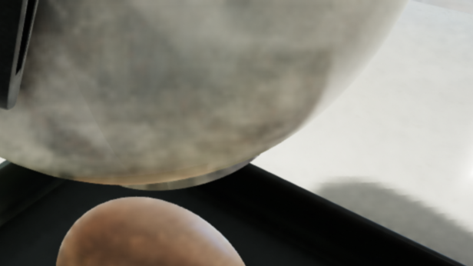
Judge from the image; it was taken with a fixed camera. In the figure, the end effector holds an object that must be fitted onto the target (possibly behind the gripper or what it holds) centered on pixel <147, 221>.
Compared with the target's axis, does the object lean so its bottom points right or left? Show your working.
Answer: Bottom at (180, 128)
20 mm back along its center line: (163, 49)
If it were straight, that would be at (186, 50)
The difference has a component of 23.0 px left
At about 4.74 px/mm, that's 23.0 / 4.74 = 4.9 mm
Its rear end leans asin(4.9 / 20) = 14° that way, so its bottom points right
So: Right
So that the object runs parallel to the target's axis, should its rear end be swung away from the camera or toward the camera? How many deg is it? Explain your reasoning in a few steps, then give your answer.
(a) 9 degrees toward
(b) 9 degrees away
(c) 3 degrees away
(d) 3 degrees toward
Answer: If it were straight, the object would be seen about 55° from end-on
It's seen about 58° from end-on
Its rear end leans 58 - 55 = 3° away from the camera, so its bottom points toward the camera
So: d
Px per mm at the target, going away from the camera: 2.7
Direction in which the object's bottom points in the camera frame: [0.17, 0.80, 0.58]
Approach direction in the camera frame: [-0.07, 0.78, 0.62]
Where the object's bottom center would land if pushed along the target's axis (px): (173, 224)
